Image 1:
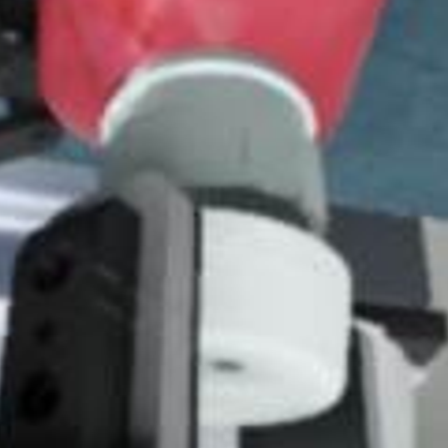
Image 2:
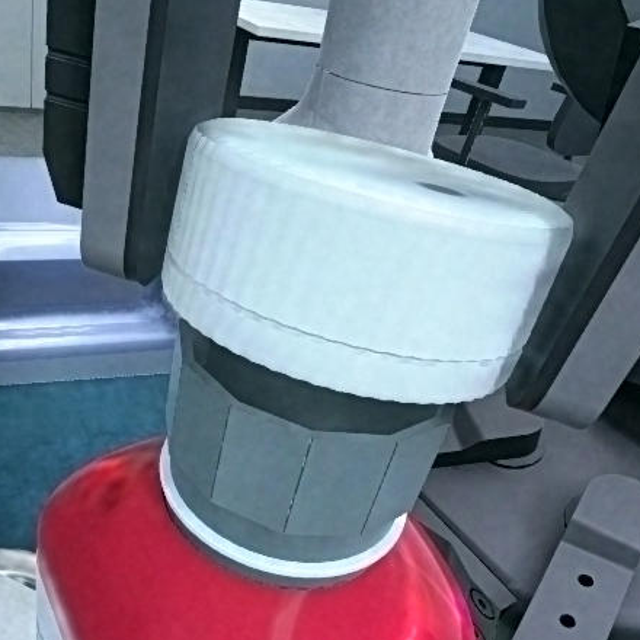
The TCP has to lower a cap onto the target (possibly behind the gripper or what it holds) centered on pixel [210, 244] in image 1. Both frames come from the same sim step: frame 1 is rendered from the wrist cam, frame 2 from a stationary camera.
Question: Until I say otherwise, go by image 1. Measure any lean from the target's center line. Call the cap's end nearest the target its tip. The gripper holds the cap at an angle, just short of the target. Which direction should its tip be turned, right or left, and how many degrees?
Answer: Left, 6.3 degrees

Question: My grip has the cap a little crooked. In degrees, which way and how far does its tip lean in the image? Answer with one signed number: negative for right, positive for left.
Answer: -6.3°

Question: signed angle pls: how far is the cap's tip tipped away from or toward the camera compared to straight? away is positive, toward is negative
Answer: -4.2°

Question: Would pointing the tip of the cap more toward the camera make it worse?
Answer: Yes

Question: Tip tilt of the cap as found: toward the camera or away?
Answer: As found, the tip is tilted 4.2° toward the camera.
